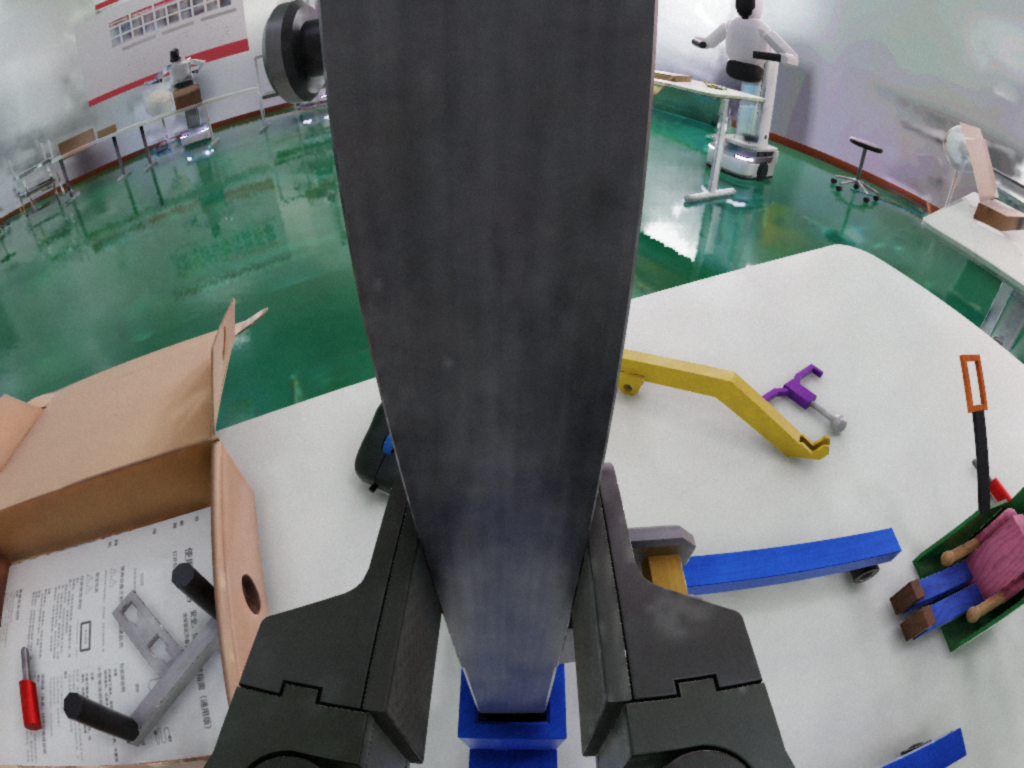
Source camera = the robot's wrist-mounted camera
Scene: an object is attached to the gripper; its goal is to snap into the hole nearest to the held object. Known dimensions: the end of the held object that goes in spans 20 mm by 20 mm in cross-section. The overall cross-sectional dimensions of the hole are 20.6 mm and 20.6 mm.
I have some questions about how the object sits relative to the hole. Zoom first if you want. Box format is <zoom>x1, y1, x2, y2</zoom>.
<zoom>430, 590, 590, 750</zoom>
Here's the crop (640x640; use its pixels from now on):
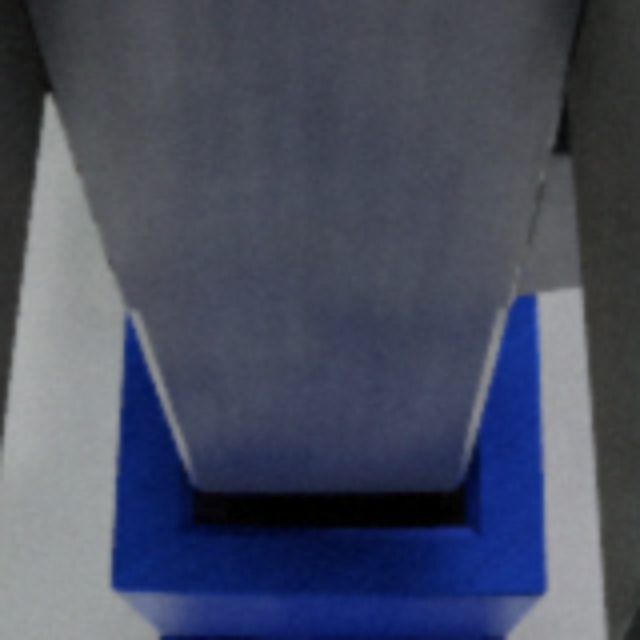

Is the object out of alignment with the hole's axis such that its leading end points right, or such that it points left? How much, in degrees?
left, 0.1 degrees

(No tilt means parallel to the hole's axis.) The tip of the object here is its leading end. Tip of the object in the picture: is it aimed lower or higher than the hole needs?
lower

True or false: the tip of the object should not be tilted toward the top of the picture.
False

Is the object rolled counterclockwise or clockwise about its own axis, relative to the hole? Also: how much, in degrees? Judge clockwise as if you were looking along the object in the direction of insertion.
counterclockwise, 1.0 degrees

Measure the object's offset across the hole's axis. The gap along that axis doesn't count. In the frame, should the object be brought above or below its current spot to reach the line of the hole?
Below

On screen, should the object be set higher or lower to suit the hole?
lower

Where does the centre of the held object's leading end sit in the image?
(327, 373)

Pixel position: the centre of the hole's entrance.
(330, 401)

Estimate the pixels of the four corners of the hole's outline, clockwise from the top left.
(196, 271), (468, 274), (473, 530), (184, 527)

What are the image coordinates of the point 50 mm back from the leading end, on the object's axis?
(317, 142)

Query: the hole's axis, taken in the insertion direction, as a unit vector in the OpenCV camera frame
[0.01, 0.75, 0.67]

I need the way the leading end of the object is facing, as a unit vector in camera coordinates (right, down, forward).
[0.01, 0.77, 0.64]

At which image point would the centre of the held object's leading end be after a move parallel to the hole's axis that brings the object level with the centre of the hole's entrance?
(327, 377)
